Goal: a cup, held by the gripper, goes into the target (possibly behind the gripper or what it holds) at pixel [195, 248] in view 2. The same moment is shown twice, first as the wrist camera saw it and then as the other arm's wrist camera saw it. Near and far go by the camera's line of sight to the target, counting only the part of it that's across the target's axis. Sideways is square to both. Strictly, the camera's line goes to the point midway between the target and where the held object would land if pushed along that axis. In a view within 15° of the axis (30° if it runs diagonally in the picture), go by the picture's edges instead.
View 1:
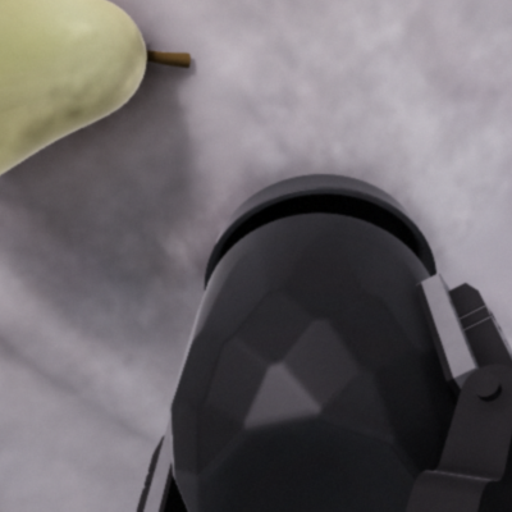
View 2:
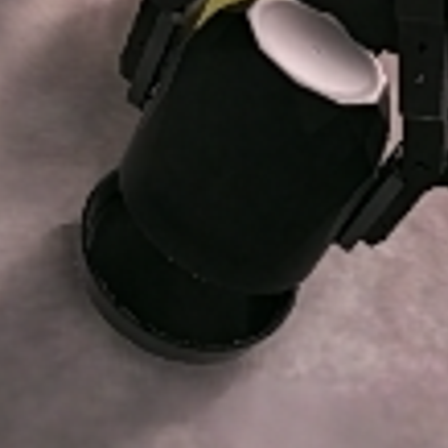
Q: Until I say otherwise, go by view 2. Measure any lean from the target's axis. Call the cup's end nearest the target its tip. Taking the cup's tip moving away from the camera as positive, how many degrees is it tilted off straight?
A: -9°

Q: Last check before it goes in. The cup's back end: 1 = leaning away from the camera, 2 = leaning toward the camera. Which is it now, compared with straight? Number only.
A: 1

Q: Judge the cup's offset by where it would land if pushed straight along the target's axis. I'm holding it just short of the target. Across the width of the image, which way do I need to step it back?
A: To the left.

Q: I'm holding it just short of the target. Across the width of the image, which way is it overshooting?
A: To the right.

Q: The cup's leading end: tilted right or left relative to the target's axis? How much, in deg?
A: Left, 1 degree

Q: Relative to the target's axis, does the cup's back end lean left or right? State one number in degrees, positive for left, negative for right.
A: -1

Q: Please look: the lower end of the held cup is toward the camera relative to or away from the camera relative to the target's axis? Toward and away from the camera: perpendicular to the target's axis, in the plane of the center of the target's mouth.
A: Away

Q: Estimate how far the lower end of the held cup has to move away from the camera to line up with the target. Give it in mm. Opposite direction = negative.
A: -5

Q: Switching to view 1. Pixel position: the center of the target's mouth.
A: (321, 291)

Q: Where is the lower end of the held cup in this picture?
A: (320, 323)

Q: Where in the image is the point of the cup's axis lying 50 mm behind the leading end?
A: (316, 448)

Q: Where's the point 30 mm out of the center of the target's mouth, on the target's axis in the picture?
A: (327, 353)

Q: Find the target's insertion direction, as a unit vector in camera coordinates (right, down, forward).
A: [-0.04, -0.40, 0.92]

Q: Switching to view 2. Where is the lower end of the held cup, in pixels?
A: (224, 205)

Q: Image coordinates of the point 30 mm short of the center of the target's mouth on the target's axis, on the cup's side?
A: (223, 198)

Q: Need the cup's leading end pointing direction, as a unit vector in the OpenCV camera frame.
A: [-0.46, 0.54, 0.71]

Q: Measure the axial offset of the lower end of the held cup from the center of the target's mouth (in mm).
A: 22 mm

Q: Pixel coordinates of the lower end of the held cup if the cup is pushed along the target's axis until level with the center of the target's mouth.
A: (203, 241)

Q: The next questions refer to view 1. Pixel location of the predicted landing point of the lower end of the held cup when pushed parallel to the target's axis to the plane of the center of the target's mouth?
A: (317, 280)

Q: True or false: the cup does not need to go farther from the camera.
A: False

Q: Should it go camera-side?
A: No.
